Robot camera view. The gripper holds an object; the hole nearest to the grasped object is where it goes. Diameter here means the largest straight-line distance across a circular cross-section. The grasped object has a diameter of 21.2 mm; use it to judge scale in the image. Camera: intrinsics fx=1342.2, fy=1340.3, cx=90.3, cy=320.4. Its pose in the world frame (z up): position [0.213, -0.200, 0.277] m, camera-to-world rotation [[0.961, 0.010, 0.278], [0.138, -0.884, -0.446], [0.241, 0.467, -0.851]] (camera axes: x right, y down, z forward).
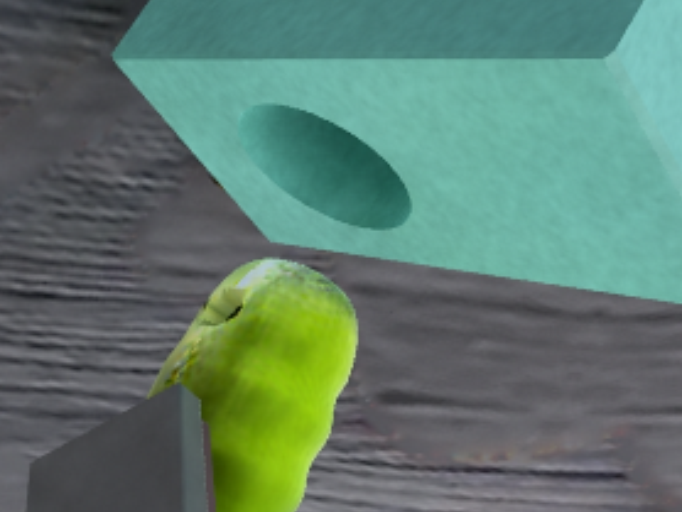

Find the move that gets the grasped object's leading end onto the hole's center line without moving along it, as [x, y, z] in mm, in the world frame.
[-4.8, 3.6, -0.8]
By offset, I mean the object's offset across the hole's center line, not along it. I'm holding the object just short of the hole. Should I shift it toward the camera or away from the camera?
I should shift it toward the camera.
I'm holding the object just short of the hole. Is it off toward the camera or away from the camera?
It's off away from the camera.
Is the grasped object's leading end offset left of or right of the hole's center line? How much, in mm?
right, 5.3 mm
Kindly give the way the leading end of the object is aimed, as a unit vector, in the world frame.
[0.50, 0.71, -0.50]
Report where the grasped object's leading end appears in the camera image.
(306, 279)
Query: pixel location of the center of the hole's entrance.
(322, 168)
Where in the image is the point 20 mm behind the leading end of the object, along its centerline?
(231, 428)
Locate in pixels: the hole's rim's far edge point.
(302, 203)
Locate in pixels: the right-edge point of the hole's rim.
(407, 220)
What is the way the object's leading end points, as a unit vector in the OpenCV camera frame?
[0.46, -0.85, 0.25]
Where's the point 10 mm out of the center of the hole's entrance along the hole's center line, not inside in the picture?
(279, 236)
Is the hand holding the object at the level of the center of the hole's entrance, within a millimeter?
no
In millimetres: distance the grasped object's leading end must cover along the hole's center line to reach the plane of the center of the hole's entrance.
11.6 mm
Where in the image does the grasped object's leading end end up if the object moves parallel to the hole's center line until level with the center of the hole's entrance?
(355, 201)
